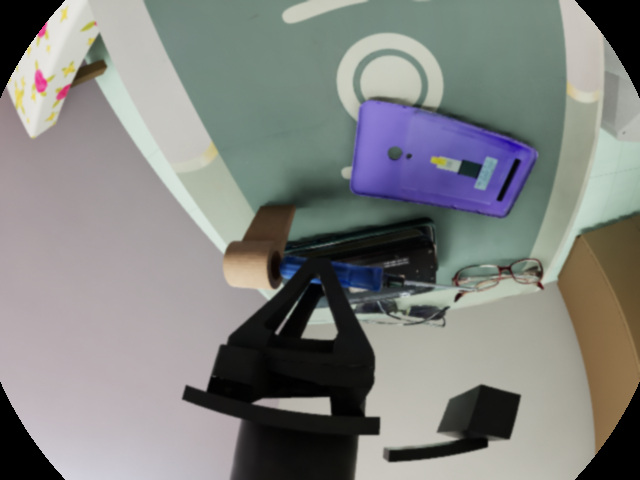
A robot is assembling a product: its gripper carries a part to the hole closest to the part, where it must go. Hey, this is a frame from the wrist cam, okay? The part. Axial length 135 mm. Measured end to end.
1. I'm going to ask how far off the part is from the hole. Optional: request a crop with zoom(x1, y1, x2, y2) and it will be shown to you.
zoom(260, 180, 380, 300)
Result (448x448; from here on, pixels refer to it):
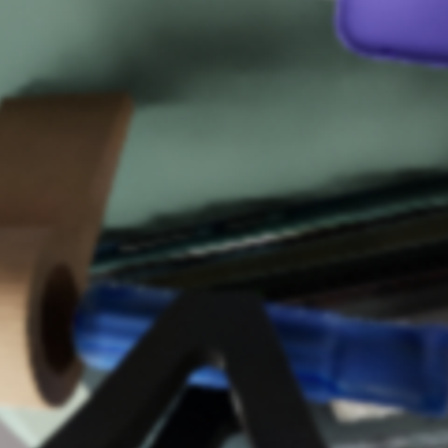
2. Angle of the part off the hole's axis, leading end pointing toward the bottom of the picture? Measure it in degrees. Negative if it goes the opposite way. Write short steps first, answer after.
Leading end at x=83, y=320
50 mm back along its center line: x=346, y=358
If it were straight, that would be at x=351, y=326
The difference has a component of 31.8 px toward the bottom of the picture
At about 5.68 px/mm, that's 31.8 / 5.68 = 5.6 mm
Its tail end leans asin(5.6 / 50) = 6° that way, so its leading end points toward the top of the picture
Final answer: -6
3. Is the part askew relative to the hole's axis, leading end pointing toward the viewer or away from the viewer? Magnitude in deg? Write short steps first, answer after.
If it were straight, the part would be seen about 71° from end-on
It's seen about 66° from end-on
Its tail end leans 71 - 66 = 5° toward the viewer, so its leading end points away from the viewer
Final answer: Away, 5 degrees
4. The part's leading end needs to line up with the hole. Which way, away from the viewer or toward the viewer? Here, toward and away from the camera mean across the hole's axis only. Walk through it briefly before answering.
Leading end at x=83, y=320, hole at x=61, y=319
Gap along the axis ≈ 2.7 mm
Pushed straight in, it lands at x=70, y=320
Its miss has a component of 8.8 px away from the viewer
Scale that way ≈ 1.86 px/mm
Offset = 8.8 / 1.86 = 4.7 mm
Final answer: Toward
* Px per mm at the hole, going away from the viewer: 1.9
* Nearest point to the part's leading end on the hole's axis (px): x=74, y=319
